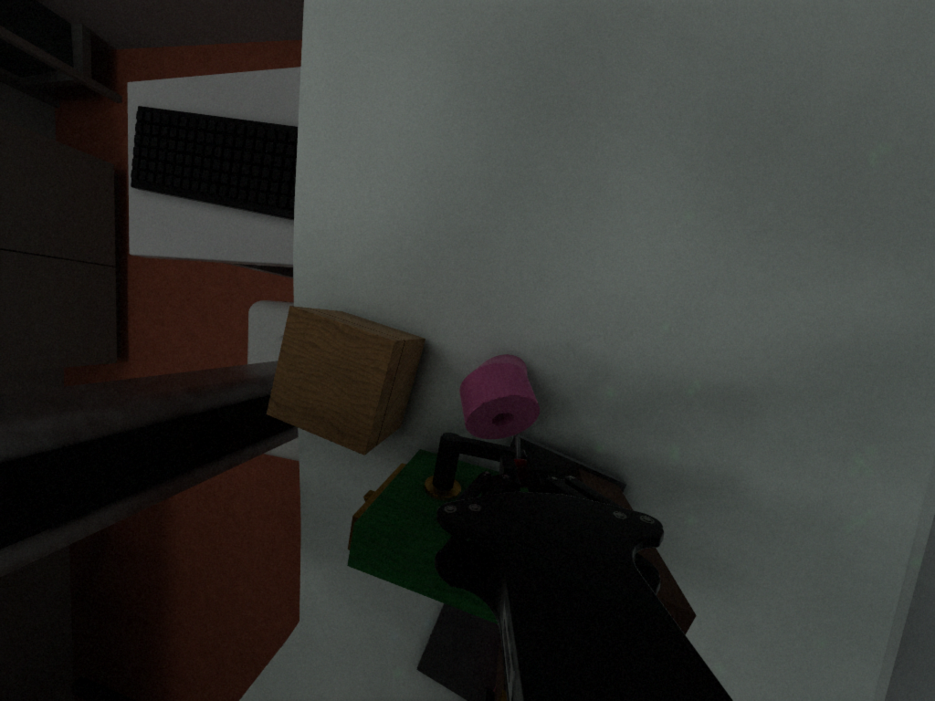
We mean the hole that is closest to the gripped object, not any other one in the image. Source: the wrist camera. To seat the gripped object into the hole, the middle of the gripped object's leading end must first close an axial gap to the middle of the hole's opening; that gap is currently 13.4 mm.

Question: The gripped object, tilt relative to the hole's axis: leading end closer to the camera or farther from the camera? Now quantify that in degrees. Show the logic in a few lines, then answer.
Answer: Leading end at [517, 433]
20 mm back along its center line: [518, 465]
If it were straight, that would be at [526, 461]
The difference has a component of 2.9 px farther from the camera
At about 0.65 px/mm, that's 2.9 / 0.65 = 4.5 mm
Its back end leans asin(4.5 / 20) = 13° that way, so its leading end points closer to the camera
Answer: closer, 13°
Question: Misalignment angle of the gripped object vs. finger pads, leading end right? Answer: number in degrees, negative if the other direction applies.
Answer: 0
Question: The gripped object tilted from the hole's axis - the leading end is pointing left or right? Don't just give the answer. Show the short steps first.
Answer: Leading end at [517, 433]
20 mm back along its center line: [518, 465]
If it were straight, that would be at [526, 461]
The difference has a component of 8.2 px left
At about 1.56 px/mm, that's 8.2 / 1.56 = 5.3 mm
Its back end leans asin(5.3 / 20) = 15° that way, so its leading end points right
Answer: right
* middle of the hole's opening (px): [503, 419]
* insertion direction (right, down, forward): [-0.16, -0.68, 0.72]
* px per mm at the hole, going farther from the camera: 0.7
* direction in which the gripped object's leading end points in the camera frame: [0.05, -0.86, 0.50]
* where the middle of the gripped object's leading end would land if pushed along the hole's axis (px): [512, 417]
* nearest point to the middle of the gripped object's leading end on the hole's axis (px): [507, 436]
